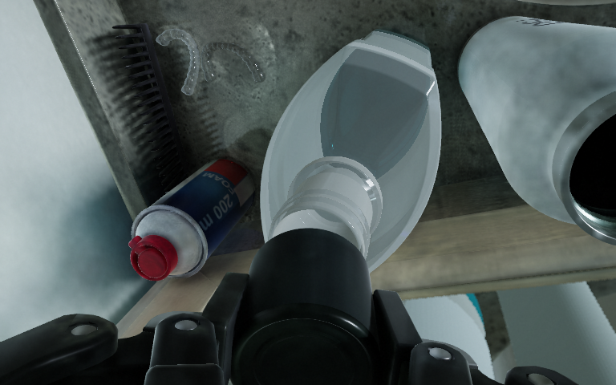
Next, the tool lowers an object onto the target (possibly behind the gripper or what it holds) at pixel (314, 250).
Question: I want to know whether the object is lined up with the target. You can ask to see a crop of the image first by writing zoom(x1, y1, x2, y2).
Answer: zoom(170, 95, 460, 385)
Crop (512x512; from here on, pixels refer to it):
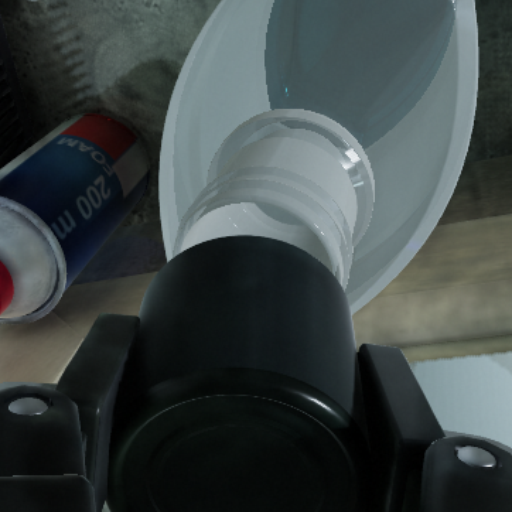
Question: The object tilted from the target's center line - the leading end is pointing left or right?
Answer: left
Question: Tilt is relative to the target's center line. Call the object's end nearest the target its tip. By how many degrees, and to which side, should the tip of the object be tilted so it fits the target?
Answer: 10° to the right
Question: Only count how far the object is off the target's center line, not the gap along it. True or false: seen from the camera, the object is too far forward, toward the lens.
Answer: False
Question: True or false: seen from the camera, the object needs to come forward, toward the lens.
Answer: True
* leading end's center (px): [245, 325]
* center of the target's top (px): [254, 275]
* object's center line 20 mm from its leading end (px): [241, 394]
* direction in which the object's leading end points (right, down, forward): [0.04, -0.41, 0.91]
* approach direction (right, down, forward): [0.22, -0.39, 0.90]
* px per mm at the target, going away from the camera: 4.3
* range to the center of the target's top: 15.7 cm
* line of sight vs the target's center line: 33 degrees
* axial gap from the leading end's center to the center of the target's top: 6.4 mm
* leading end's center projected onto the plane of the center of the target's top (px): [252, 308]
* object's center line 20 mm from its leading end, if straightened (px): [220, 390]
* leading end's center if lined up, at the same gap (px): [247, 292]
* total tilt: 11 degrees
